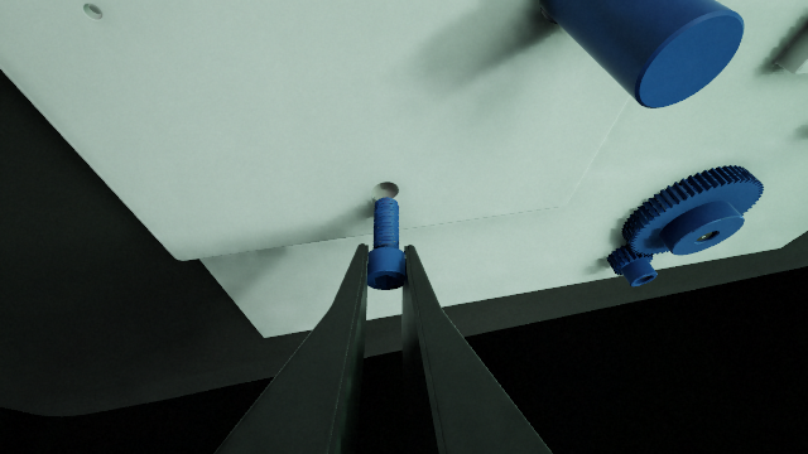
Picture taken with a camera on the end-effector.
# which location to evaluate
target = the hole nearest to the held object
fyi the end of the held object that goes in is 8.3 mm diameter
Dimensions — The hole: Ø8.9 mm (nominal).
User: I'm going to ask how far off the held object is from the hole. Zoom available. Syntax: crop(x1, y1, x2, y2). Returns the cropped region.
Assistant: crop(330, 150, 470, 290)
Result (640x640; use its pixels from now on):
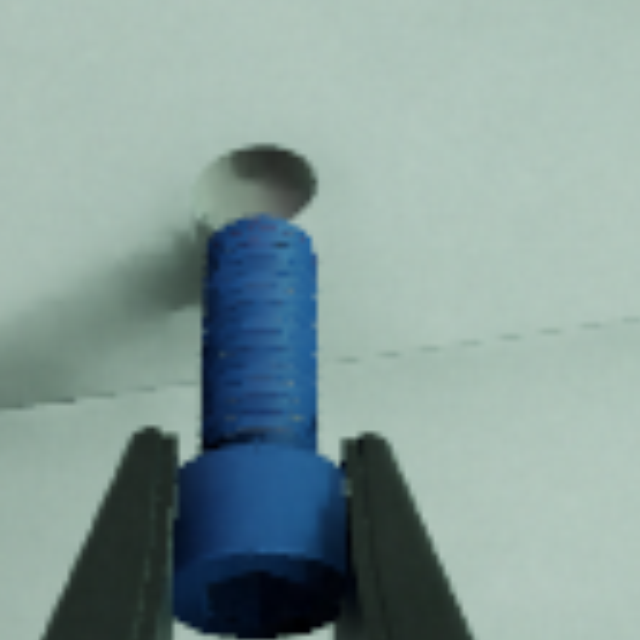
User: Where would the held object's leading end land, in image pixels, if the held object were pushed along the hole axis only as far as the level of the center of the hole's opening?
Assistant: (255, 224)
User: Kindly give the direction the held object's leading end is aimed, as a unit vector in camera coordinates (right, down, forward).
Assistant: [-0.03, -0.82, 0.57]
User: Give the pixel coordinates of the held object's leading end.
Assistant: (261, 251)
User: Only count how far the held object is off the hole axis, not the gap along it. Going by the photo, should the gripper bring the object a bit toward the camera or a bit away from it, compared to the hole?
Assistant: A bit toward the camera, 3.4 mm.
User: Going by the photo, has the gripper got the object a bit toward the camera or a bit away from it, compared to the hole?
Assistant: A bit away from the camera, 3.4 mm.
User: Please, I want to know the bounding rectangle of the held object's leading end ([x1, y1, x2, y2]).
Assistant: [204, 214, 317, 285]
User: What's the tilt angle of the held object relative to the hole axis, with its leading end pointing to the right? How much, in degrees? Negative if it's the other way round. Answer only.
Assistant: 9
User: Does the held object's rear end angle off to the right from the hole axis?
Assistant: No
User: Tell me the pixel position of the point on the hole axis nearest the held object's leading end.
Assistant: (260, 219)
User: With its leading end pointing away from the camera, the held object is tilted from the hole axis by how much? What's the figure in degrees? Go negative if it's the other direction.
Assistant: -1
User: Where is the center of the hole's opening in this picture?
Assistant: (254, 192)
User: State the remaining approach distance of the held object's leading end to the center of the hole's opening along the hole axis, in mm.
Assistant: 2.7 mm
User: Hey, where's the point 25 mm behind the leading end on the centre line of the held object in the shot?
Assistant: (261, 554)
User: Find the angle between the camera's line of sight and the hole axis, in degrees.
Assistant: 48 degrees
